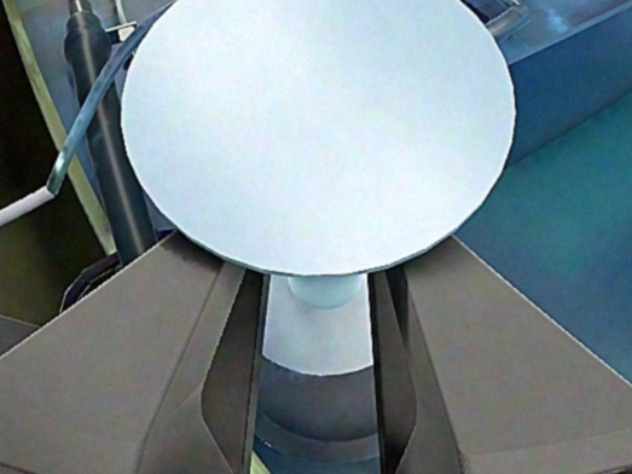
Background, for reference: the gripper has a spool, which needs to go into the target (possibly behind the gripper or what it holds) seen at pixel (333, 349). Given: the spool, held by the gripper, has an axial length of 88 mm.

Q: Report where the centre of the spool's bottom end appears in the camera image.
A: (324, 276)

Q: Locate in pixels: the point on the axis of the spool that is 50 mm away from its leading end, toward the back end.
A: (323, 200)

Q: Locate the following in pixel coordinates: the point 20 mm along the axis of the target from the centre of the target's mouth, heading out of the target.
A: (335, 333)

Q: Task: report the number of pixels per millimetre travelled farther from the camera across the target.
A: 2.8

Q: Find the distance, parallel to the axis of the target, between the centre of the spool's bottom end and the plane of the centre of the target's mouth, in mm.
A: Hard to tell from nearly end-on: roughly 27 to 47 mm. A side view would help.

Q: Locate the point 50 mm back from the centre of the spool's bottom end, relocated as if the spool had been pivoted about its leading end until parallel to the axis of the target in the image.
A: (326, 183)

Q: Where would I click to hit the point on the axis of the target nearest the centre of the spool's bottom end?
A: (336, 314)

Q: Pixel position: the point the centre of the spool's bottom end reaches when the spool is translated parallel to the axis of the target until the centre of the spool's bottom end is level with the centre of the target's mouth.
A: (324, 318)

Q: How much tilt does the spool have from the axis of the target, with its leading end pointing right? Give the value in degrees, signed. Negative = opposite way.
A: 0

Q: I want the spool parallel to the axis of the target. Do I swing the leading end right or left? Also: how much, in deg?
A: 0°

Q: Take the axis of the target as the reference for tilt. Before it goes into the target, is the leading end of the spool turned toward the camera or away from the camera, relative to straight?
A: away

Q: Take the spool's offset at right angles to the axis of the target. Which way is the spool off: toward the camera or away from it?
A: Away from the camera, 11.0 mm.

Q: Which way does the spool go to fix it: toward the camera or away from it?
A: Toward the camera, 11.0 mm.

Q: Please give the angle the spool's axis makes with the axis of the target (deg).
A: 5°
